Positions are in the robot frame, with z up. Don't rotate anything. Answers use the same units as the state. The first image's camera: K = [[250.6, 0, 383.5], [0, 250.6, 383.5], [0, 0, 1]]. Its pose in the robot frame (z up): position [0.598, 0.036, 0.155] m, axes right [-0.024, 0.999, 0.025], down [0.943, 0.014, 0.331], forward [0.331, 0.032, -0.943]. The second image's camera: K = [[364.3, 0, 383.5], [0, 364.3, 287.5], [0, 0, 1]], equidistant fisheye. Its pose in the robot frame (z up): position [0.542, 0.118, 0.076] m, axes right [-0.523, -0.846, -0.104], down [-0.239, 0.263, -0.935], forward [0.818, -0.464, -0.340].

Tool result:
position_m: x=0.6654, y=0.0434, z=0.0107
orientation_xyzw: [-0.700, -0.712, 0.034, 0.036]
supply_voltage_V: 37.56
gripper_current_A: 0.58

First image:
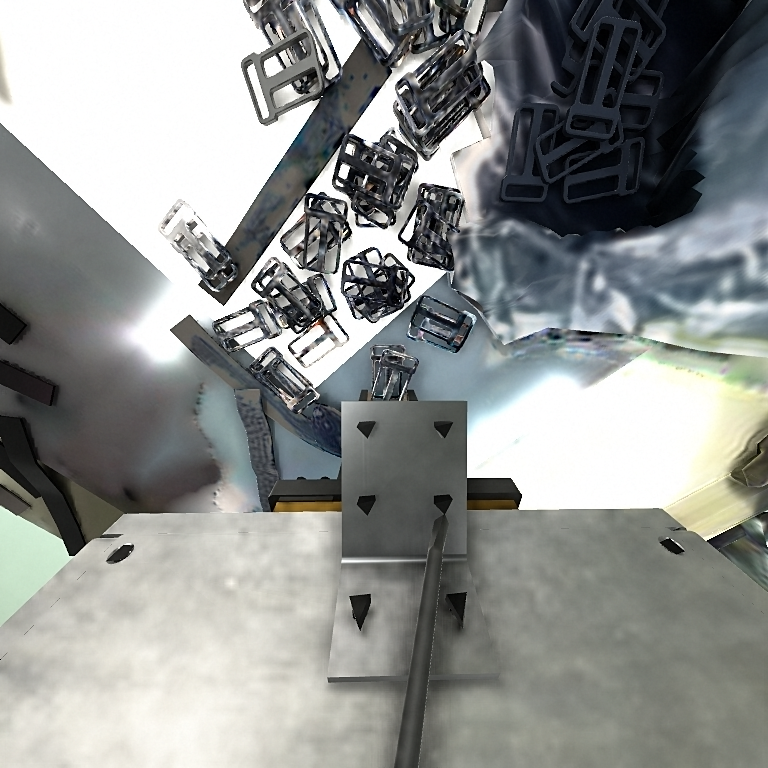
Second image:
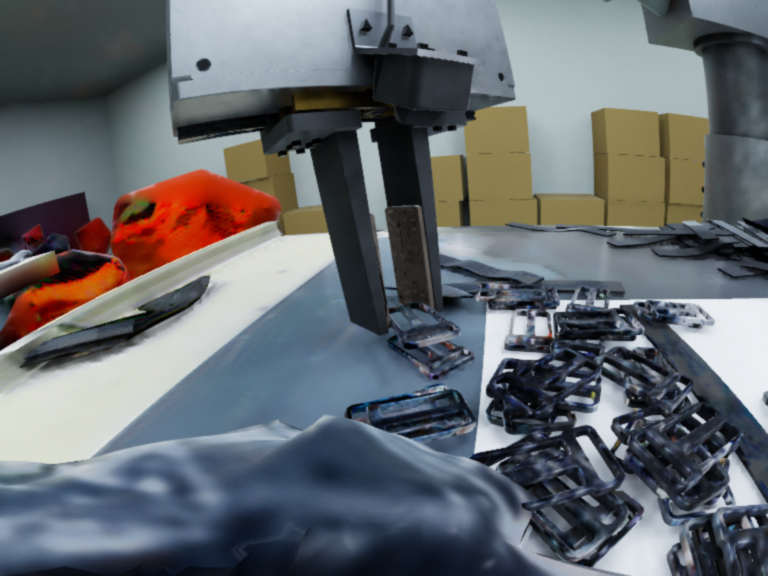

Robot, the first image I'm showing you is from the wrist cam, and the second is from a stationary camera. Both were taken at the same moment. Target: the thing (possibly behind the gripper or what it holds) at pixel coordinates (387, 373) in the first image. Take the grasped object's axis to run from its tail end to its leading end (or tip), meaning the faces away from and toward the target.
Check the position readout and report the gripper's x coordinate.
0.6654

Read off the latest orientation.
[-0.700, -0.712, 0.034, 0.036]

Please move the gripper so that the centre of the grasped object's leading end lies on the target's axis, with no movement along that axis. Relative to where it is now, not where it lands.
x=-0.0019, y=-0.0028, z=0.0000
